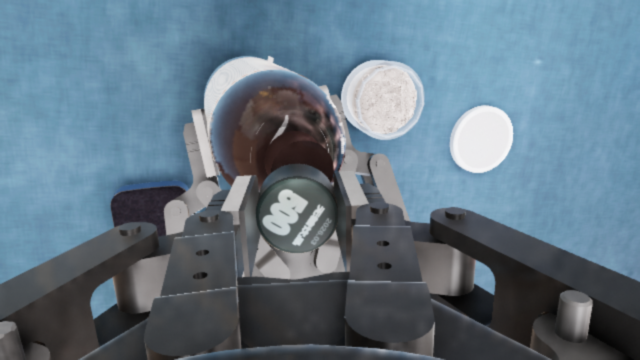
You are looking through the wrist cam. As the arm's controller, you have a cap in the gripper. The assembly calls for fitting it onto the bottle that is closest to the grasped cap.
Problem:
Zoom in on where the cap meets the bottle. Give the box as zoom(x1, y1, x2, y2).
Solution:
zoom(190, 100, 370, 280)
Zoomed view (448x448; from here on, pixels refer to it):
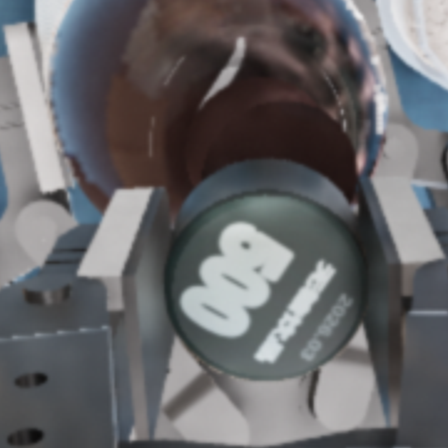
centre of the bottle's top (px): (281, 179)
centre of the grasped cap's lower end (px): (266, 249)
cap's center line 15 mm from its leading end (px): (267, 290)
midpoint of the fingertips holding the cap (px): (266, 264)
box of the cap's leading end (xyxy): [171, 158, 360, 335]
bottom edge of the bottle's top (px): (282, 255)
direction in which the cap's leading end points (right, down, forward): [-0.05, -0.32, 0.94]
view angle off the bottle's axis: 21 deg
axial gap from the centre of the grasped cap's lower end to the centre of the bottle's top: 5.1 mm
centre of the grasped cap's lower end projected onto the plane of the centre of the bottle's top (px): (259, 237)
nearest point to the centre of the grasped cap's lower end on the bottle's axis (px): (289, 189)

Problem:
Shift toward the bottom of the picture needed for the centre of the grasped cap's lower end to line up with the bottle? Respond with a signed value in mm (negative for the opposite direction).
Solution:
-9.0

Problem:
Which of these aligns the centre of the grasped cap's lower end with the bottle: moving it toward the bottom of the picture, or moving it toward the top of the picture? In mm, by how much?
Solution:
up, 9.0 mm

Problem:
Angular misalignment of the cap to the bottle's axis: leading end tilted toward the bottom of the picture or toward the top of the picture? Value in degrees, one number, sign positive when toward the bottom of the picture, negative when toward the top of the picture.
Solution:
-1

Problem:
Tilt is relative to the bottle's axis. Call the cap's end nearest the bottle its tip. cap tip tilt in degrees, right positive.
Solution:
12

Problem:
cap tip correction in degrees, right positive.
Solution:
-12

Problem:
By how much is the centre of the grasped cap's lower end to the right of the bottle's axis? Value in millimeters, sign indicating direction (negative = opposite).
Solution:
-3.5
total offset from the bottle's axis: 9.6 mm
